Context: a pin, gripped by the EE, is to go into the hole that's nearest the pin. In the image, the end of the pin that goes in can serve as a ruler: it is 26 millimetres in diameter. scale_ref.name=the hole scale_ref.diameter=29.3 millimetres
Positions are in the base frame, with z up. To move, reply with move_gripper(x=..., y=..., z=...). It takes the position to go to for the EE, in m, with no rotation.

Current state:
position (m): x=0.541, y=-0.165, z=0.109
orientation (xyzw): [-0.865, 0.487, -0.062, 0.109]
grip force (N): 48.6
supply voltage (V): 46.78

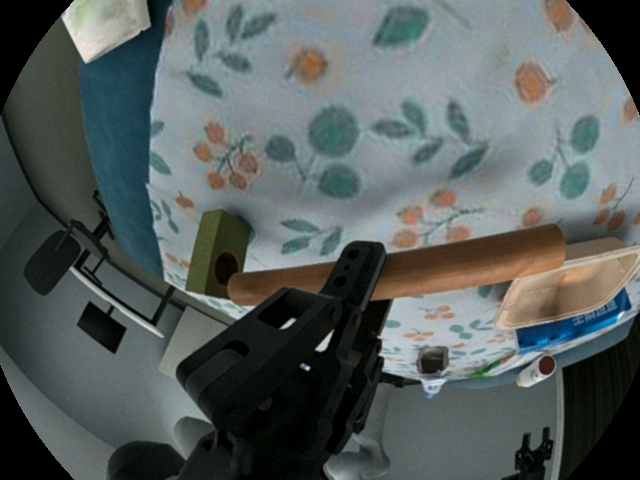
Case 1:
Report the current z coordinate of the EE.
0.109
